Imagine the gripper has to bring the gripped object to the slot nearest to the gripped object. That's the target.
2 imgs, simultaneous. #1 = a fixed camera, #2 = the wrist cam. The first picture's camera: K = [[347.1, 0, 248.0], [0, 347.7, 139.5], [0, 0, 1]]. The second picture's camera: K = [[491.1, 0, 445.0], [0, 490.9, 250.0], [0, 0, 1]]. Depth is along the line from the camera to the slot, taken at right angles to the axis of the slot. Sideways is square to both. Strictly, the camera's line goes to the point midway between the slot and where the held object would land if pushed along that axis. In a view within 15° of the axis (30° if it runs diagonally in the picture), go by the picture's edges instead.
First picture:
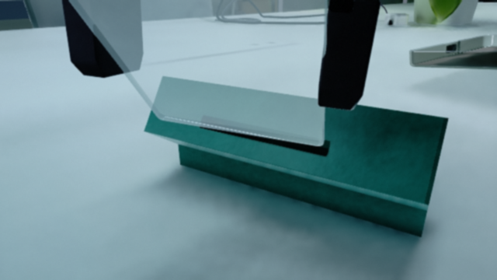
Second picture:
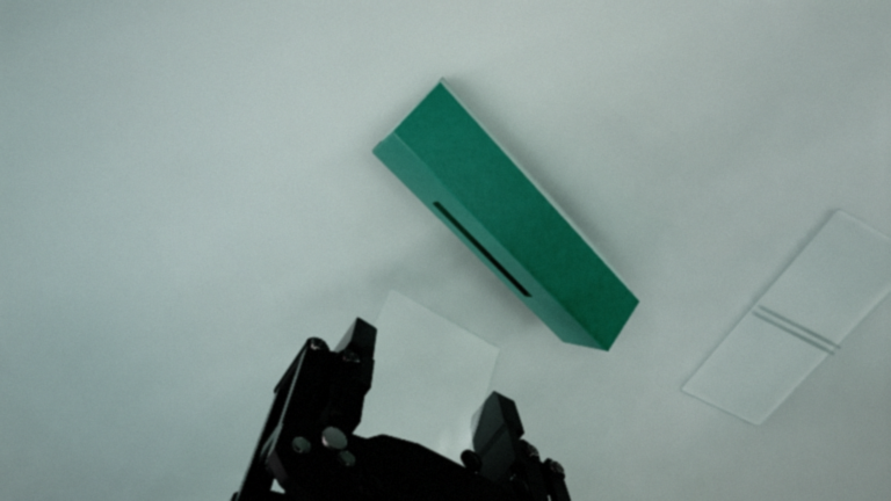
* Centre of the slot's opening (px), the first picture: [258, 133]
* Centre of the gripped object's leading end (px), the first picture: [236, 130]
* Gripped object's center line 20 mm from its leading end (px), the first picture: [219, 89]
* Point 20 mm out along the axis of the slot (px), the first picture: [233, 118]
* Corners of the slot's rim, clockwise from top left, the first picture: [202, 114], [331, 141], [326, 156], [198, 127]
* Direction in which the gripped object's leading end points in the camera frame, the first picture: [0.18, 0.47, 0.86]
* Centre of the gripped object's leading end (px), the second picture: [447, 318]
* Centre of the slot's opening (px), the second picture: [483, 251]
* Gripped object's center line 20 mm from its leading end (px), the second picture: [429, 365]
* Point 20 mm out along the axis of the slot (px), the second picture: [452, 290]
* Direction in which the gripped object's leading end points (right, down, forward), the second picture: [0.33, -0.79, 0.51]
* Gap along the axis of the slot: 28 mm
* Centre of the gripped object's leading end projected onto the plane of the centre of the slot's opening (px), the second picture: [489, 263]
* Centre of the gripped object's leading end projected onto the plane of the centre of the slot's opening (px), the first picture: [271, 150]
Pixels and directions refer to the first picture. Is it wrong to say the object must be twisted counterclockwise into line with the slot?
Yes
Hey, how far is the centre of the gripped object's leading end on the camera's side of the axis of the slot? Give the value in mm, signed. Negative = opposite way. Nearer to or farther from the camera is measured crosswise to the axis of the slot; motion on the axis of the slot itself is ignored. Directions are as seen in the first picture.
8
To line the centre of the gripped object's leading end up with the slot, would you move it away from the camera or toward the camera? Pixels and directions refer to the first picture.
Away
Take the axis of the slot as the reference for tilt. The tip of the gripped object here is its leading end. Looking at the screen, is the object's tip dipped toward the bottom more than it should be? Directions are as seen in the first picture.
Yes
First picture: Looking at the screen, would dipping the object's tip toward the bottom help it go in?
No
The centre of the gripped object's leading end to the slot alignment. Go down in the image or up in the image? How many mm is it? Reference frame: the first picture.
3 mm up
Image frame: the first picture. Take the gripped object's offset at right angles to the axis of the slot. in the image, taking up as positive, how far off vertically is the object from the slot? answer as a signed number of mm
-3 mm
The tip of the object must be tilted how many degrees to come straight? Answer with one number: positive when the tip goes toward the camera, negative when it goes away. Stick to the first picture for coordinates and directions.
+4.8°
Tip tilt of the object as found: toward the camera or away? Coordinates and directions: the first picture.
As found, the tip is tilted 4.8° away from the camera.
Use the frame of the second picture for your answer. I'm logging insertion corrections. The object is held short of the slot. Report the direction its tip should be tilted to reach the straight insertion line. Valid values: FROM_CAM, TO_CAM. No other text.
TO_CAM
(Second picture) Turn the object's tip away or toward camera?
toward
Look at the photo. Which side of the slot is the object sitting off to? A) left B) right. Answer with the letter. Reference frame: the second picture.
B
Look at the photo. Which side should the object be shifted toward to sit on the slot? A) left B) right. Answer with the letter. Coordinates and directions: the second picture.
A
